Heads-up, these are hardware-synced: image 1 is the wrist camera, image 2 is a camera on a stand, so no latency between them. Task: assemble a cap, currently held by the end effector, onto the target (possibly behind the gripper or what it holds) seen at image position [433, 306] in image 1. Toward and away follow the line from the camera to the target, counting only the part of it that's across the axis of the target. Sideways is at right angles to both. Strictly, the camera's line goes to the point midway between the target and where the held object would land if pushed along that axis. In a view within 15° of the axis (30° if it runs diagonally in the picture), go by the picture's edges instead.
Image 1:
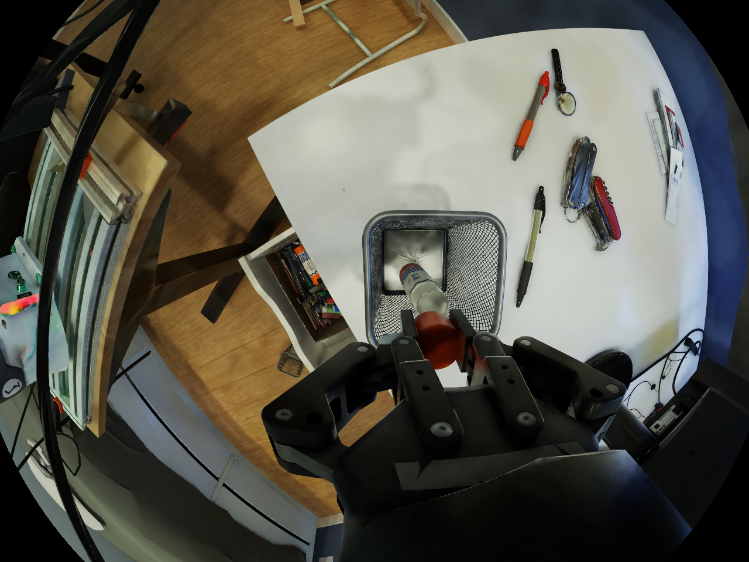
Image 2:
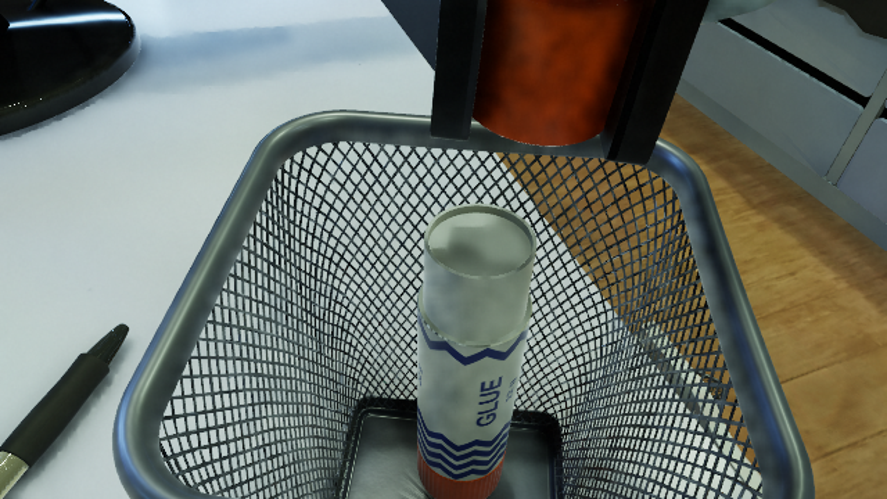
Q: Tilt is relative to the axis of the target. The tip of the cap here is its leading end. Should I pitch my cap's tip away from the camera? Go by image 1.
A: No.

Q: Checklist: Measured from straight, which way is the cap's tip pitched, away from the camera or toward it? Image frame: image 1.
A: The tip is pitched 4° away from the camera.

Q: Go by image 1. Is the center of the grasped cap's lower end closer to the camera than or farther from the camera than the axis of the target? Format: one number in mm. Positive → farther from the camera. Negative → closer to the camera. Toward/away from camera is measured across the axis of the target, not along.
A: +1.5

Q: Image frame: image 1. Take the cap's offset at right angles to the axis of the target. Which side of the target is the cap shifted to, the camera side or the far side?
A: The far side, 1.5 mm.
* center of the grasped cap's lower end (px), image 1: (430, 331)
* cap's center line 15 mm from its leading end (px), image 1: (434, 341)
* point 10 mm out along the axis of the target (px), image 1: (436, 311)
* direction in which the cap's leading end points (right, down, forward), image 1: [0.03, -0.20, 0.98]
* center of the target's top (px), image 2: (480, 238)
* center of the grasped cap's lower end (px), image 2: (535, 102)
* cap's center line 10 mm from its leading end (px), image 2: (546, 51)
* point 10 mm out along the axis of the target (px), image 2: (484, 201)
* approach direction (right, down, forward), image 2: [-0.03, 0.72, 0.69]
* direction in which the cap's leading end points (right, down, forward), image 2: [-0.08, 0.69, 0.72]
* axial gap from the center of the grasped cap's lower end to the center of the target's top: 28.9 mm
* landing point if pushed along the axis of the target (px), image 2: (517, 221)
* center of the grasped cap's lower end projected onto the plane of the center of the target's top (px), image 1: (422, 315)
